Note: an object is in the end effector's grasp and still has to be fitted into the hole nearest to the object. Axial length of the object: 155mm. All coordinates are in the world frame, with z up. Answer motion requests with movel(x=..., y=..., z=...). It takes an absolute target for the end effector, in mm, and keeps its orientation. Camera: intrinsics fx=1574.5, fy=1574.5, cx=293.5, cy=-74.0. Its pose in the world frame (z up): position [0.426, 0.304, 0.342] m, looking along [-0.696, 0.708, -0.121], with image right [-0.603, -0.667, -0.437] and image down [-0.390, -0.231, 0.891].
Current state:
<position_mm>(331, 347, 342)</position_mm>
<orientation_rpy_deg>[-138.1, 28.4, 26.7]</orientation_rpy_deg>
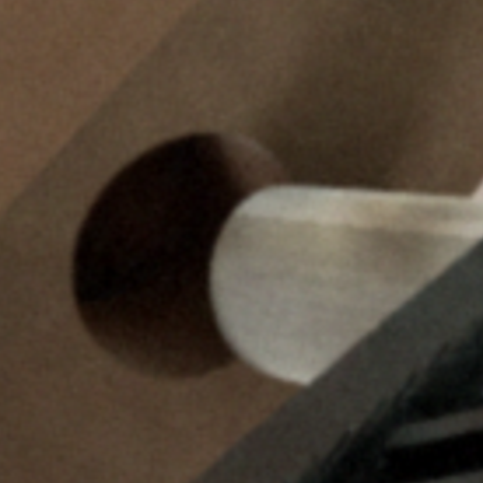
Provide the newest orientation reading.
[-138.1, 28.4, 26.7]
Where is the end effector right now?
(331, 347, 342)
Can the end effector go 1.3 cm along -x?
movel(x=318, y=347, z=342)
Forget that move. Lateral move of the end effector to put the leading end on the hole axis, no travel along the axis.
movel(x=338, y=348, z=344)
